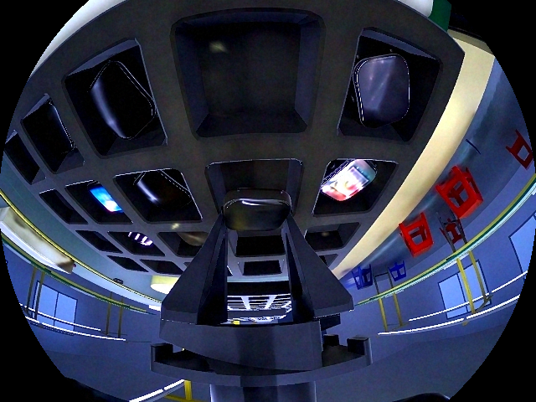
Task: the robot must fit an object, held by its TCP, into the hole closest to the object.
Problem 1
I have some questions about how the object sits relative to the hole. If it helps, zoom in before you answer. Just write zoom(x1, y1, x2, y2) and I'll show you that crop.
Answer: zoom(150, 90, 330, 270)
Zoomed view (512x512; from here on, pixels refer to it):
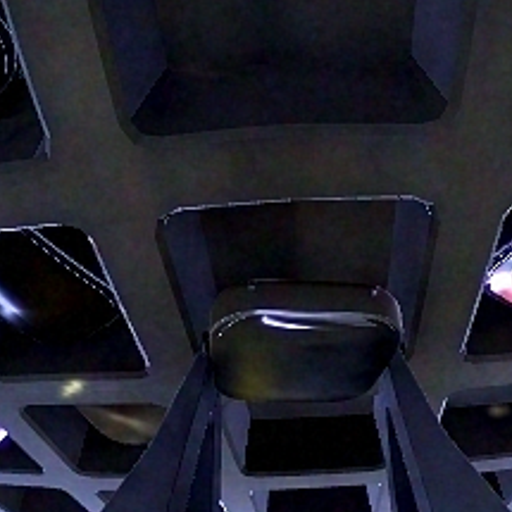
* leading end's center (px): (298, 324)
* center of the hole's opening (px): (301, 303)
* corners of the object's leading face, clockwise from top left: (221, 271), (398, 278), (354, 362), (223, 359)
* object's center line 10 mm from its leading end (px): (300, 363)
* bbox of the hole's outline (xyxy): [148, 196, 444, 378]
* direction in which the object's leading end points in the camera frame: [-0.06, -0.88, 0.47]
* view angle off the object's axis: 63°
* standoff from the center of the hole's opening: 6.6 mm
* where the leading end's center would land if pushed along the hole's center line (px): (297, 303)

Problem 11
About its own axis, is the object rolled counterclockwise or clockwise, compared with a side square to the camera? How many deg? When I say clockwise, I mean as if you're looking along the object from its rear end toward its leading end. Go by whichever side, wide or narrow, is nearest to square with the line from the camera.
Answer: clockwise, 8°

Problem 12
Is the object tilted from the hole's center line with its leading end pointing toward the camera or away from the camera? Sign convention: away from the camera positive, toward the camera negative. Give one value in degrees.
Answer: -10

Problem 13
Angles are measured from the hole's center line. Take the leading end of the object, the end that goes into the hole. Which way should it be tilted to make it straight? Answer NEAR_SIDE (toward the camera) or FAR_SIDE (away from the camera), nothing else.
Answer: FAR_SIDE
